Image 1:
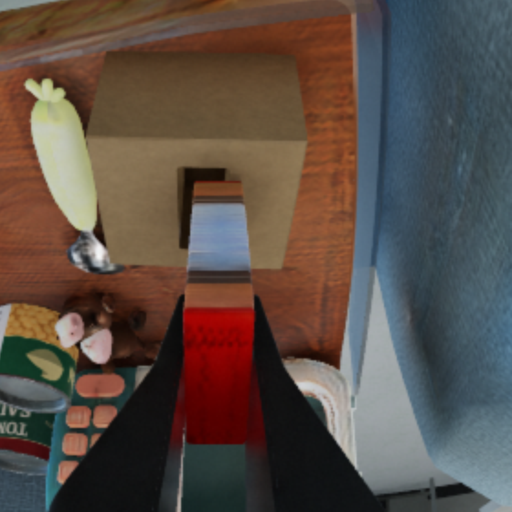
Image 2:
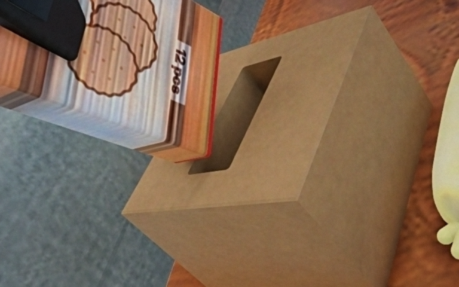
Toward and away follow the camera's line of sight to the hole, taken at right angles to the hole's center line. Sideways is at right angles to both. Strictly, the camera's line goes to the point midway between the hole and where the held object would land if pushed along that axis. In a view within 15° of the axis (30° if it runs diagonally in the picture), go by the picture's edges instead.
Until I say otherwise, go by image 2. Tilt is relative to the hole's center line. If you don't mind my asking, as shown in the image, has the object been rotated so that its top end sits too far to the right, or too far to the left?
Its top end sits 18.5° too far to the left.
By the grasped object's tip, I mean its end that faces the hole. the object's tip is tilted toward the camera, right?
no
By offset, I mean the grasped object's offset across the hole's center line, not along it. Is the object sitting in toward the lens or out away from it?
out
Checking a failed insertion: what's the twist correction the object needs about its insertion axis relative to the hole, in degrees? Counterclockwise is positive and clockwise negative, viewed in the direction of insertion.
-1.5°
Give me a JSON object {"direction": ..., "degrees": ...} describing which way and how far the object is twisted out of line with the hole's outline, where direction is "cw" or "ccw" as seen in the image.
{"direction": "ccw", "degrees": 1.5}
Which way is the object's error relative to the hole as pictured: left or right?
Left
